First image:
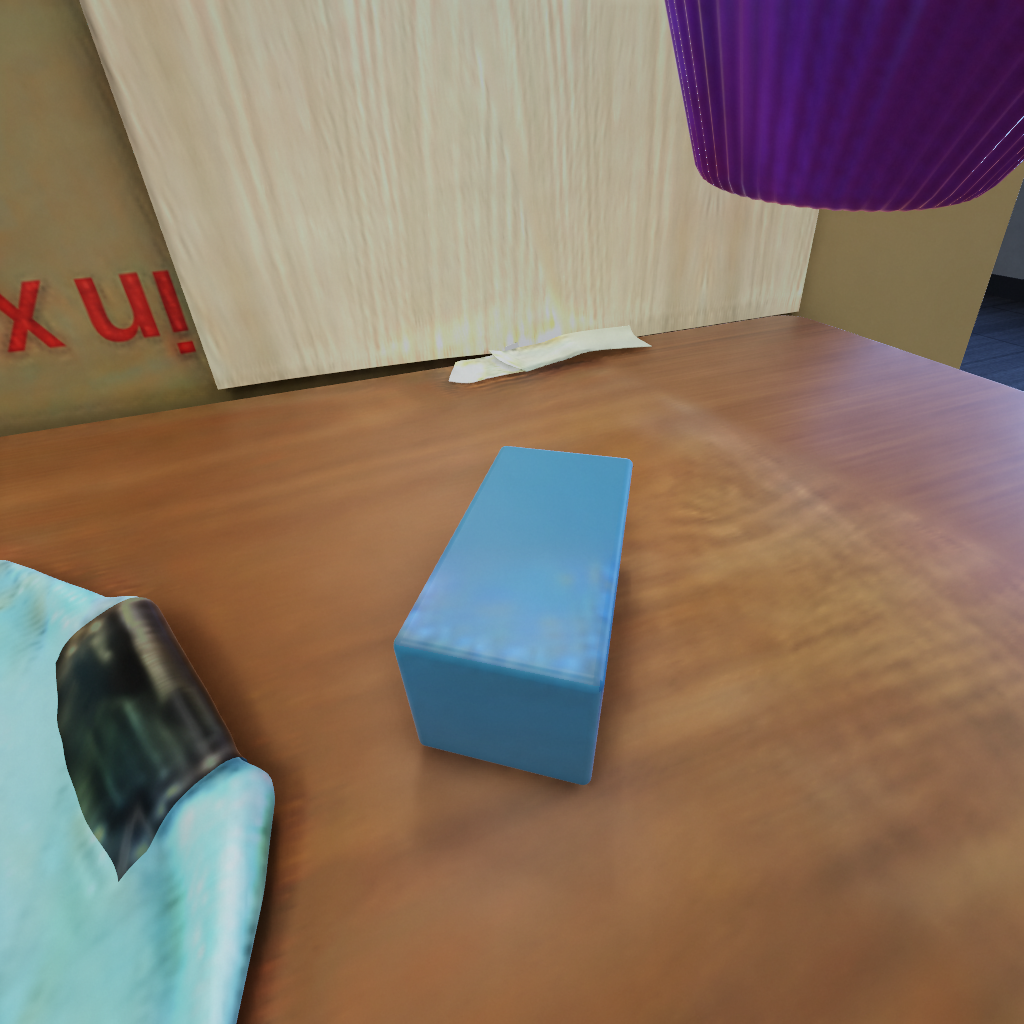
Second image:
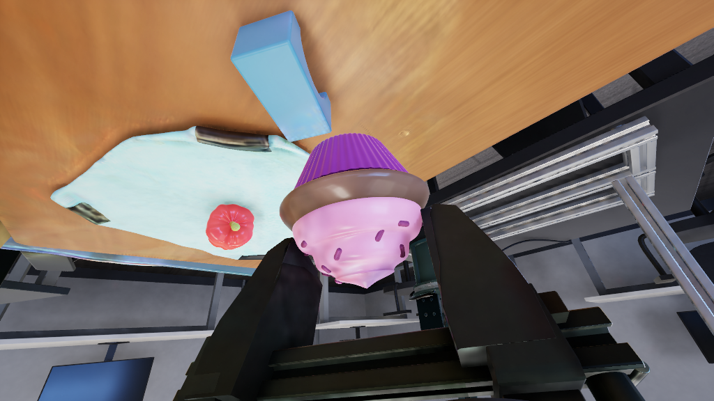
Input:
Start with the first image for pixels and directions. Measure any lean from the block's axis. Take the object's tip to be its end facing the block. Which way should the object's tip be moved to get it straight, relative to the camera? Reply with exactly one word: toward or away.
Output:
toward
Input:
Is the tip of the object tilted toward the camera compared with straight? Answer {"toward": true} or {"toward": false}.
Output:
{"toward": false}
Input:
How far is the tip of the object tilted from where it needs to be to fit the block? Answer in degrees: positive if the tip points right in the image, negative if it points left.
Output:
-2°
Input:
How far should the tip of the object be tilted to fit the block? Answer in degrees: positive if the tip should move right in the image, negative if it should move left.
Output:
+2°
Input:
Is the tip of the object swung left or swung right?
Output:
It's swung left.
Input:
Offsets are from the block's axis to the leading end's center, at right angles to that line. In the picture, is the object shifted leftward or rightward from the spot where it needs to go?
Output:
It's shifted rightward.
